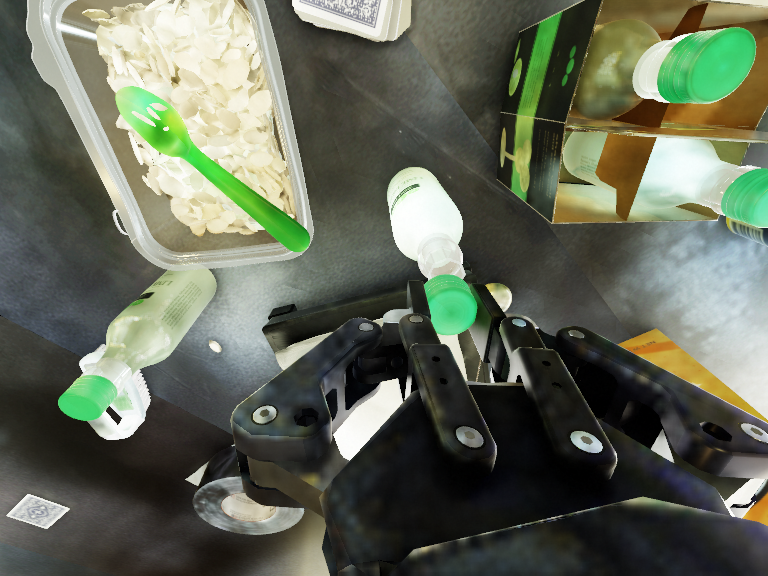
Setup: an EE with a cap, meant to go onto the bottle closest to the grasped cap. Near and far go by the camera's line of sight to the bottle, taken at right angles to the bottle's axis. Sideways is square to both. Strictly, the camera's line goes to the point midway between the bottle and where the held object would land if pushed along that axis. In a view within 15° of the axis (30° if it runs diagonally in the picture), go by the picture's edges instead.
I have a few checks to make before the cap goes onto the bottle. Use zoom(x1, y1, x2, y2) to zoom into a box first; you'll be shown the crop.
zoom(370, 230, 480, 340)
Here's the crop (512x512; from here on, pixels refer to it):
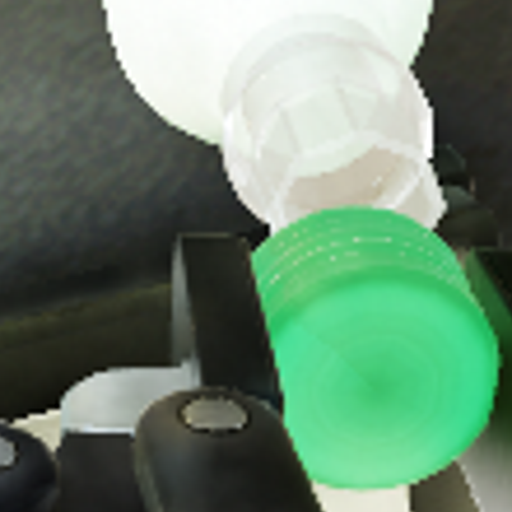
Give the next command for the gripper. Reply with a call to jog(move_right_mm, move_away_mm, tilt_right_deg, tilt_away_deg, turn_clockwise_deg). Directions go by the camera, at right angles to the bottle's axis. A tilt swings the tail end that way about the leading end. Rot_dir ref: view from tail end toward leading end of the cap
jog(4.9, -4.0, -1, 7, 0)
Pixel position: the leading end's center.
(344,308)
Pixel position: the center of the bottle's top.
(355,210)
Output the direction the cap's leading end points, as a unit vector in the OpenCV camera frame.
[0.00, -0.41, 0.91]
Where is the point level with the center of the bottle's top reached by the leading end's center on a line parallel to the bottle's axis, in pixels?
(325,254)
